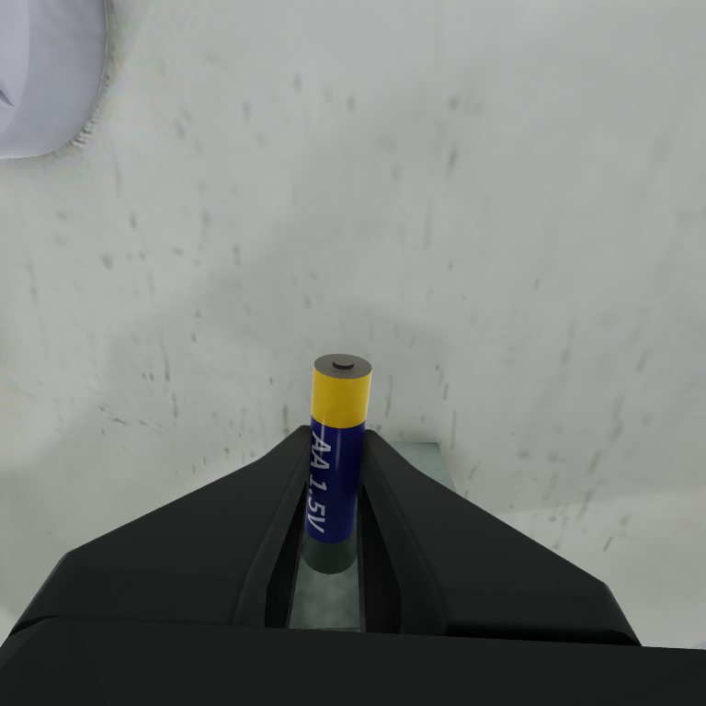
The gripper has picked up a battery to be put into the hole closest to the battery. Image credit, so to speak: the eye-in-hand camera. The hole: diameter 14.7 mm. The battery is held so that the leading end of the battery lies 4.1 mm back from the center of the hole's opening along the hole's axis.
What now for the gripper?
Swing the battery's rear end 4.0° toward the camera, pivoting on its leading end. Move the battery 1 mm right and 5 mm toward the camera. Then push it straight in.
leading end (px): (329,525)
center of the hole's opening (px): (329,550)
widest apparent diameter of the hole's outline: 55 px
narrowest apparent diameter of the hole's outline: 46 px
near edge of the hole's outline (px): (327,574)
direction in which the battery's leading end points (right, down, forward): [-0.09, 0.91, 0.40]
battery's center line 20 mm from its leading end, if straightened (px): (334,469)
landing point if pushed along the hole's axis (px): (328,535)
